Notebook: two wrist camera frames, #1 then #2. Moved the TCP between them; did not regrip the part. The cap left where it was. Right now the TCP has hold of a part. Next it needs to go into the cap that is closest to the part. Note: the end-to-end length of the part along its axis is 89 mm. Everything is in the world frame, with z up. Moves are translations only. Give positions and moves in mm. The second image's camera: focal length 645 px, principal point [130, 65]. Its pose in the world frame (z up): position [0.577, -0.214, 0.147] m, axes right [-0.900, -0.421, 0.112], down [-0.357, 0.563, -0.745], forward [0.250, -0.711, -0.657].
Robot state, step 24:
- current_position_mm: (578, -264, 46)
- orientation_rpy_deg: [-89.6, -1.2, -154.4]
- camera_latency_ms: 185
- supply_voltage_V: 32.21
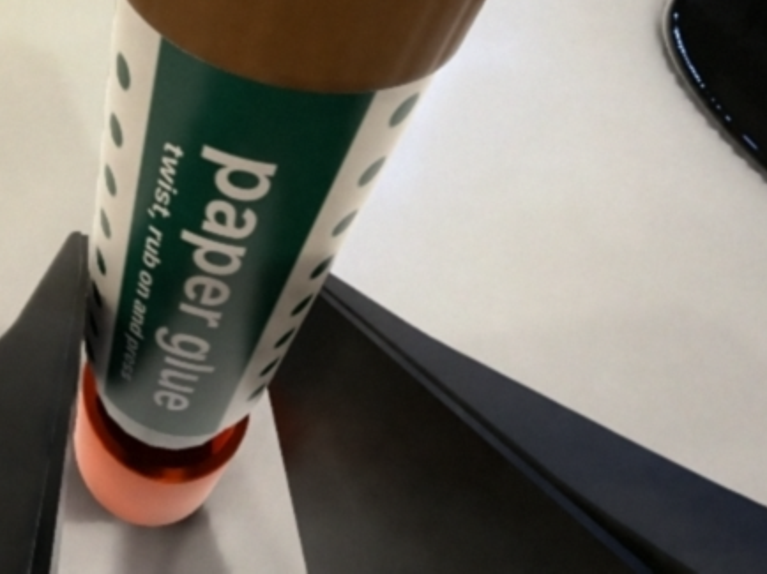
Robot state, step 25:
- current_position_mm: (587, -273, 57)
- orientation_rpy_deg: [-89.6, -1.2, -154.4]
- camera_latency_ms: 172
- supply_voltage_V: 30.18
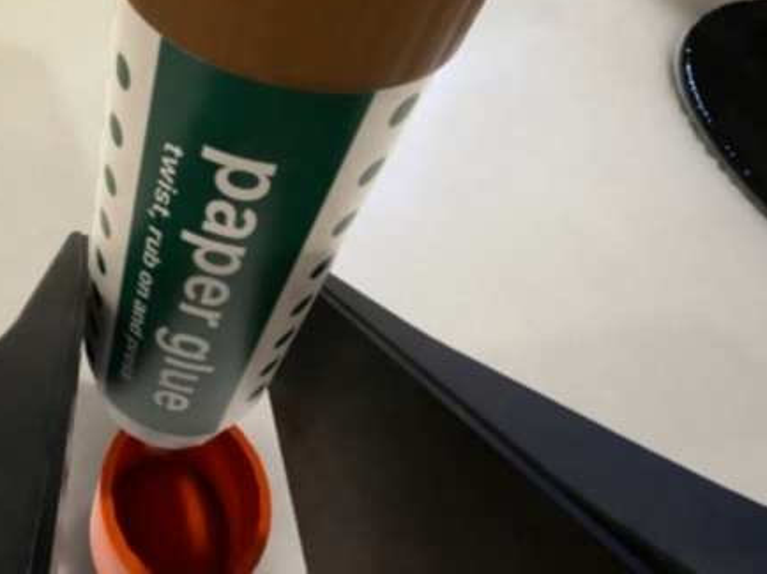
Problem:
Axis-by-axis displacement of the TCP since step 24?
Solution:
(9, -9, 11)
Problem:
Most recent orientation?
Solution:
[-89.6, -1.2, -154.4]
